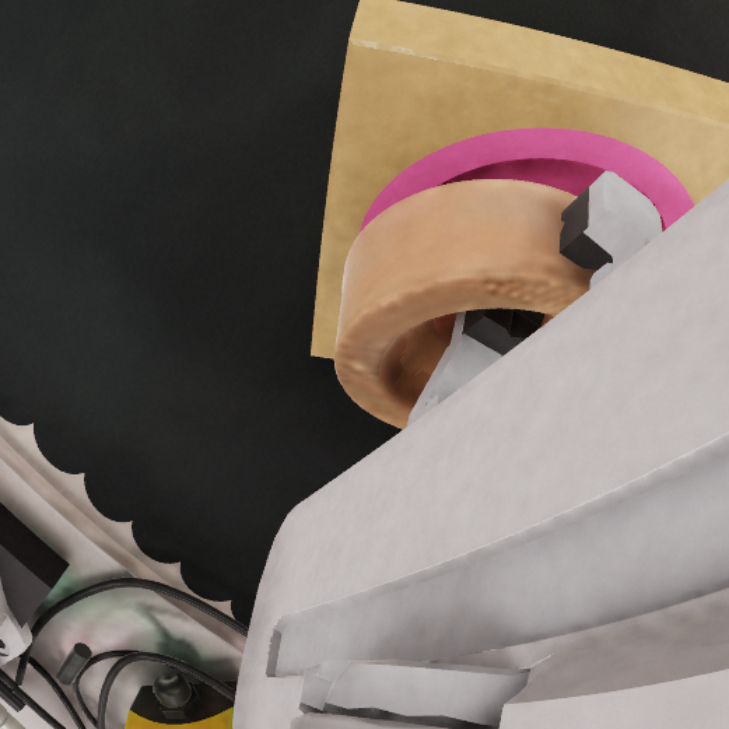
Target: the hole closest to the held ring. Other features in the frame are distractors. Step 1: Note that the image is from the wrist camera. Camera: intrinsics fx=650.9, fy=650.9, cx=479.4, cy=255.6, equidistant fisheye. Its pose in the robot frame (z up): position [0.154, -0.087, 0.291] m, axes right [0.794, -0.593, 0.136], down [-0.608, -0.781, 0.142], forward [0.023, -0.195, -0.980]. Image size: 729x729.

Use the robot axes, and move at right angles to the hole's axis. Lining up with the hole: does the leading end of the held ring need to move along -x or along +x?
+x
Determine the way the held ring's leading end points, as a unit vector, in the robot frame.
[0.45, 0.47, -0.76]
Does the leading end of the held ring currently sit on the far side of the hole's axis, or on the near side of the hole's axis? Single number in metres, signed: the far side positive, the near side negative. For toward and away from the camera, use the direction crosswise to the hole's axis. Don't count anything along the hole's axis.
-0.012
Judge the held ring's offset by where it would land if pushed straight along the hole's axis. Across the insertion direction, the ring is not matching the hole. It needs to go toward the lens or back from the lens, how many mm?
Back from the lens, 12 mm.
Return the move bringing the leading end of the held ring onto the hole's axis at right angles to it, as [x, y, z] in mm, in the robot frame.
[6.3, -15.2, -5.9]
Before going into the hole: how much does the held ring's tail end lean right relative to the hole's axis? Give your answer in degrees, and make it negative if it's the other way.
0.2
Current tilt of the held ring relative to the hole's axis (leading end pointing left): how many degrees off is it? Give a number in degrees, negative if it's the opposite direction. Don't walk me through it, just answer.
0.2
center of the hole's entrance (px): [530, 263]
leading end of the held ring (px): [489, 284]
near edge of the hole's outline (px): [527, 158]
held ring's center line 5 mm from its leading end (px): [489, 298]
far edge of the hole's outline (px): [532, 338]
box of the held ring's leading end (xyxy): [344, 176, 632, 360]
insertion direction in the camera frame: [-0.02, -0.76, 0.65]
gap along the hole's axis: 0.017 m
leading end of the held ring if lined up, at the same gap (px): [534, 307]
